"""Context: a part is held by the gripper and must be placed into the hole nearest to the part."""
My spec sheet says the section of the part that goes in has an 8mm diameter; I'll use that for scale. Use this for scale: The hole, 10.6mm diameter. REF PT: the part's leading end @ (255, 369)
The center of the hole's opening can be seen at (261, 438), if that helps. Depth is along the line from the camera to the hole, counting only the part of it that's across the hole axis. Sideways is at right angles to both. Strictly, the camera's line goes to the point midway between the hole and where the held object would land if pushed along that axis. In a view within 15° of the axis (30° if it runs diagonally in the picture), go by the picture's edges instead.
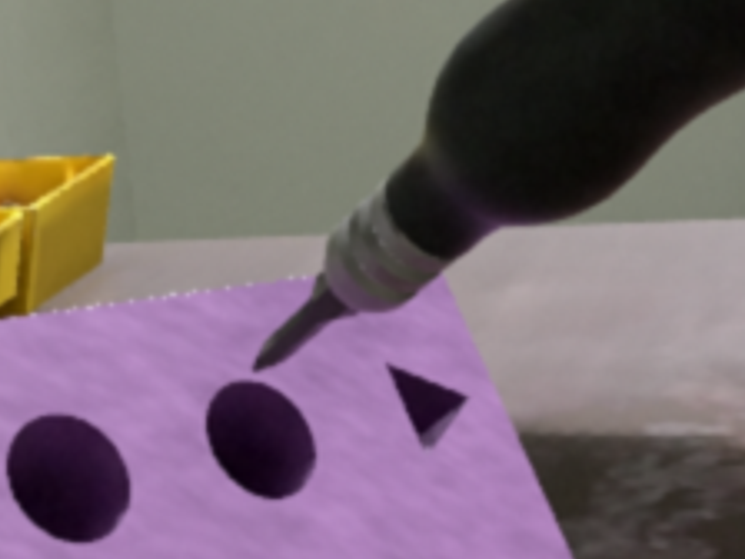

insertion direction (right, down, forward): [-0.55, 0.57, 0.60]
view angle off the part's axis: 43°
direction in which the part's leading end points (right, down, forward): [-0.55, 0.57, 0.61]
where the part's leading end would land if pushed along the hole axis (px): (201, 416)
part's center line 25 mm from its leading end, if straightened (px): (433, 211)
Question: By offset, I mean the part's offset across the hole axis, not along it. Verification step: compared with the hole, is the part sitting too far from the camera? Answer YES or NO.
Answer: NO
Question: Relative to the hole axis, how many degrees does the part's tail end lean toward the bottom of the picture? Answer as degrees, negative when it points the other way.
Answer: 0
